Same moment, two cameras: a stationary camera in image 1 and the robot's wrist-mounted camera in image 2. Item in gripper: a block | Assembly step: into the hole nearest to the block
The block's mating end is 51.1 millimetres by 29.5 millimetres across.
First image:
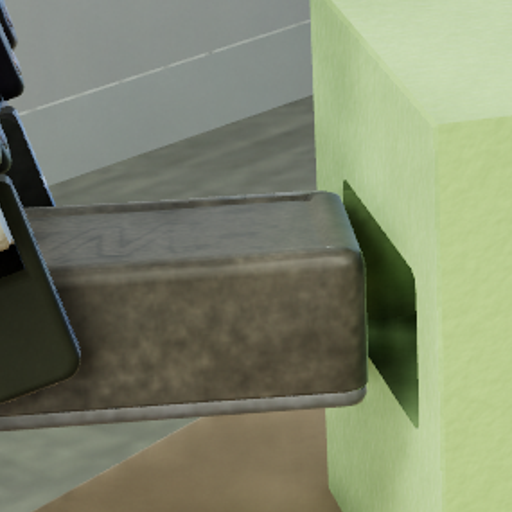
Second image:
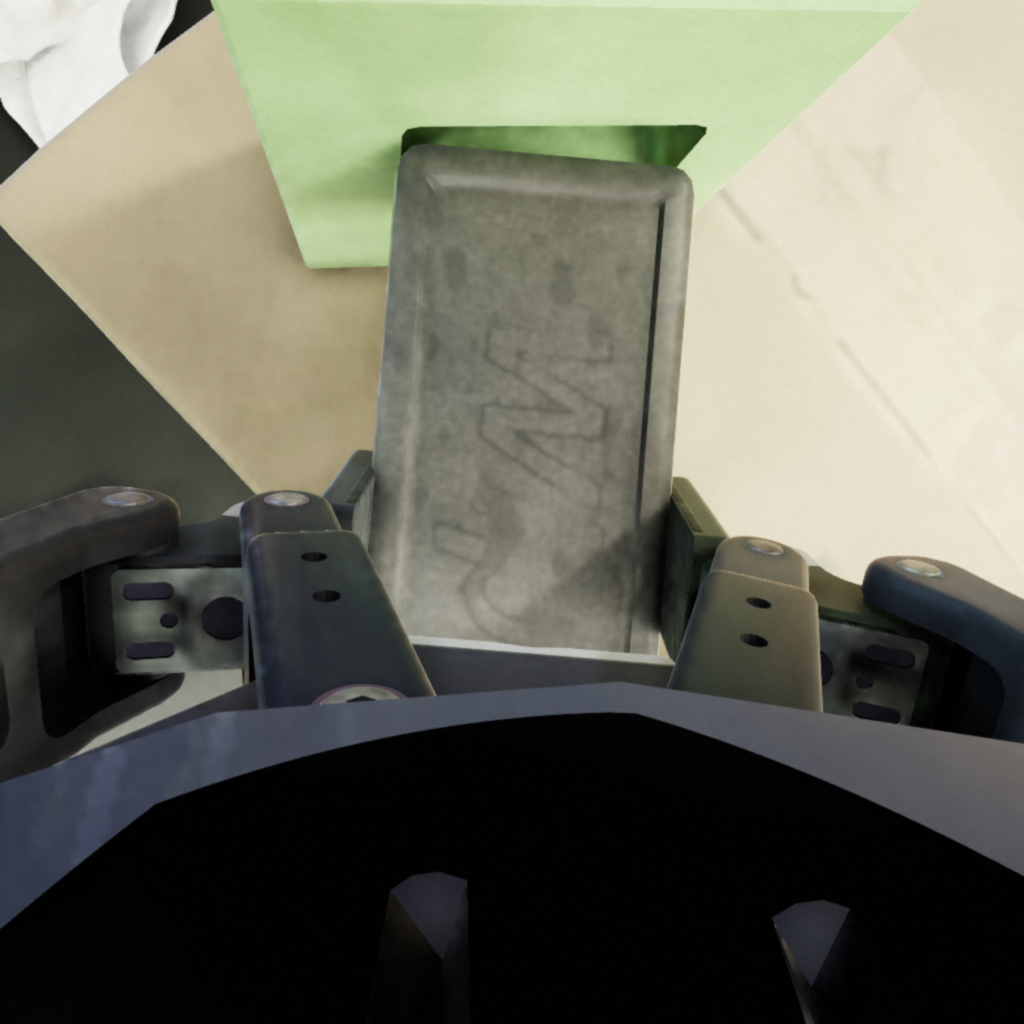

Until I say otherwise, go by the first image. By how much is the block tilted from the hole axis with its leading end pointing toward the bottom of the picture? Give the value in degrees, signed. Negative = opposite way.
4

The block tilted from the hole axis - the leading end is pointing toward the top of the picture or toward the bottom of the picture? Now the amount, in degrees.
down, 4 deg

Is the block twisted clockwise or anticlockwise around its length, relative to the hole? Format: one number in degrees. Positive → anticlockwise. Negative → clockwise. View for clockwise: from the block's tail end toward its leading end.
7

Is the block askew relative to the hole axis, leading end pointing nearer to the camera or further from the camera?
nearer

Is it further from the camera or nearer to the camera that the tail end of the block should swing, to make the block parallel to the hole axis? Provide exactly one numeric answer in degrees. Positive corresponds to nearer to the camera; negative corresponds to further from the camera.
8

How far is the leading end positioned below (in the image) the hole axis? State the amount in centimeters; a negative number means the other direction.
-0.2

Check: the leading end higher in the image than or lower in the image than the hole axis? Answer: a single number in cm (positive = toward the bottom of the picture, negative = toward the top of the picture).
-0.2
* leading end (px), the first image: [357, 293]
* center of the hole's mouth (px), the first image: [379, 300]
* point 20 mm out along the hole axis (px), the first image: [275, 314]
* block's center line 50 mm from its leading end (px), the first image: [88, 311]
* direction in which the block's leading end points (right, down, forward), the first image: [0.99, -0.06, 0.10]
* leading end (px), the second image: [543, 183]
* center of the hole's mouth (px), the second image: [544, 165]
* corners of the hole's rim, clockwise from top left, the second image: [401, 126], [713, 124], [652, 194], [399, 199]
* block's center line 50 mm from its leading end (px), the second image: [522, 455]
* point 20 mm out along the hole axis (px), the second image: [552, 273]
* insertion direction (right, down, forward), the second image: [-0.08, -1.00, -0.03]
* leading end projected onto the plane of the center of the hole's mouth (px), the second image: [542, 161]
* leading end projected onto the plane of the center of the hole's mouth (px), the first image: [378, 290]
